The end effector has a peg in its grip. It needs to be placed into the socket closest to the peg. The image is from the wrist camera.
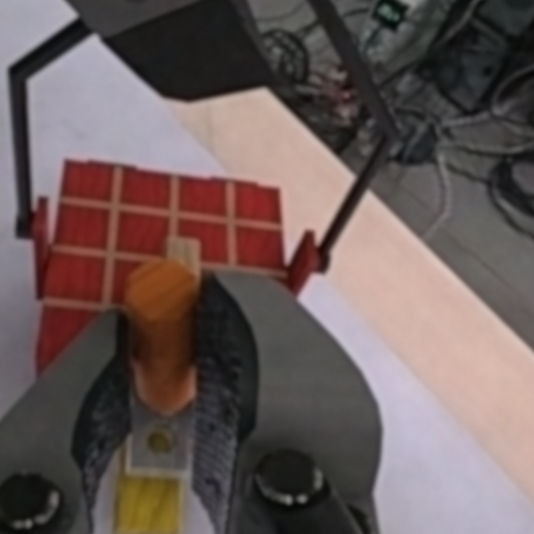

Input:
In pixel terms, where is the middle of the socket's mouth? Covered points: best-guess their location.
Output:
(160, 437)

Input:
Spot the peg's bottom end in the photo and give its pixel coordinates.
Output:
(167, 409)

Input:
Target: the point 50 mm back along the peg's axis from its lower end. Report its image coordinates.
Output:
(163, 312)

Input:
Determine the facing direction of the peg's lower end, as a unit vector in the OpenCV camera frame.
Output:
[-0.02, 0.48, 0.88]

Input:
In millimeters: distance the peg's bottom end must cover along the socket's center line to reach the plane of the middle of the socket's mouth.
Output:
15.4 mm

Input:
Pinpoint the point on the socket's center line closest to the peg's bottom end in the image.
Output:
(168, 415)

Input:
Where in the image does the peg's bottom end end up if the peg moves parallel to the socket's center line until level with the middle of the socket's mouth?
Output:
(159, 431)

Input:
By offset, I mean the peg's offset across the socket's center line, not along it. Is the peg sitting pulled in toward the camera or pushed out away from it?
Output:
Pushed out away from the camera, 1.5 mm.

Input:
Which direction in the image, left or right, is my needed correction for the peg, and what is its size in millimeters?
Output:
Right, 0.8 mm

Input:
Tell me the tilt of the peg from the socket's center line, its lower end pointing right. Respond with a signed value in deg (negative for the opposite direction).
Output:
+8

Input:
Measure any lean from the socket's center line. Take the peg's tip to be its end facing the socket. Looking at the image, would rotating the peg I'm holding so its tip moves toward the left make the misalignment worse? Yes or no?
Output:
No

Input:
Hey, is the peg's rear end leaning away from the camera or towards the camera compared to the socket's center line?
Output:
Towards
